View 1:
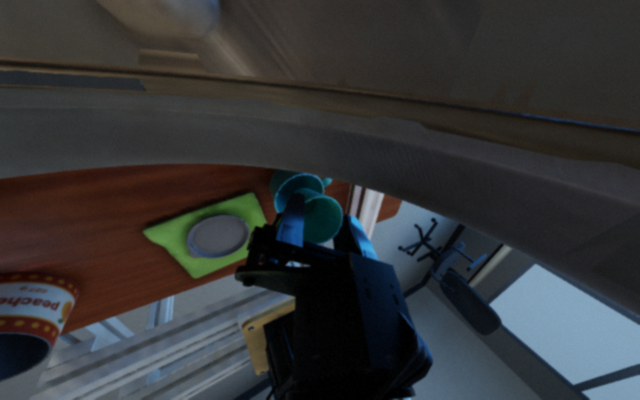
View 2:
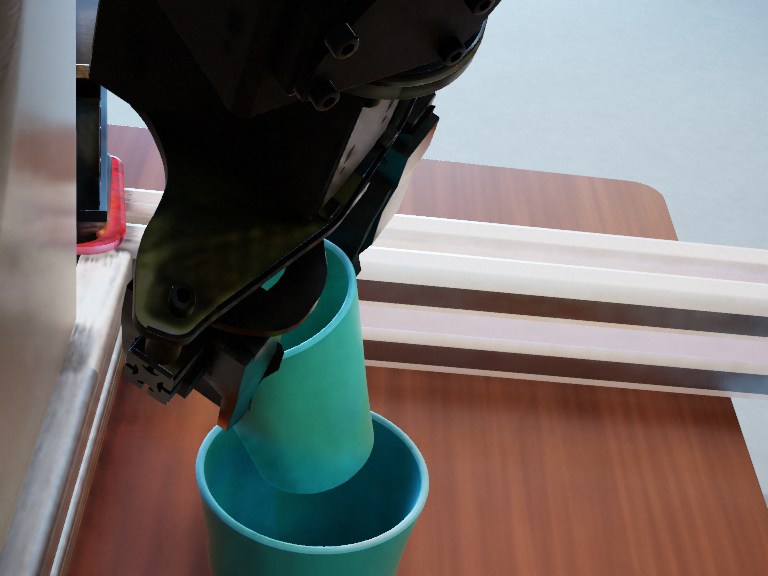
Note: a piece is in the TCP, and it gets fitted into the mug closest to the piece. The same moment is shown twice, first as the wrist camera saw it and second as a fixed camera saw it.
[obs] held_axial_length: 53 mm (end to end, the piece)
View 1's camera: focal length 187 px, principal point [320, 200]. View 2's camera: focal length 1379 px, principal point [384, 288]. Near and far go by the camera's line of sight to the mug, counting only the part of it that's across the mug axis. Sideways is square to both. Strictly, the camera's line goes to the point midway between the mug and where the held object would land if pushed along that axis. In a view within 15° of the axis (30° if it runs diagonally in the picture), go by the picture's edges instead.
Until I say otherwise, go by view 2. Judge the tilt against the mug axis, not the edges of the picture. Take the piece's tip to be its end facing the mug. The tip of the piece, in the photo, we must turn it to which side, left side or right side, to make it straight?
left

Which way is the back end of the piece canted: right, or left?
It's canted left.

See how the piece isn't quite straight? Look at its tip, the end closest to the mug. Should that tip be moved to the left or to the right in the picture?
Left

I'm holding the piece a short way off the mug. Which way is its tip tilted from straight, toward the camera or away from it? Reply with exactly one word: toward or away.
away

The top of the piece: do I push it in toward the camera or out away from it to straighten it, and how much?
Out away from the camera, 11 degrees

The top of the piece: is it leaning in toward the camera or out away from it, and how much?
In toward the camera, 11 degrees
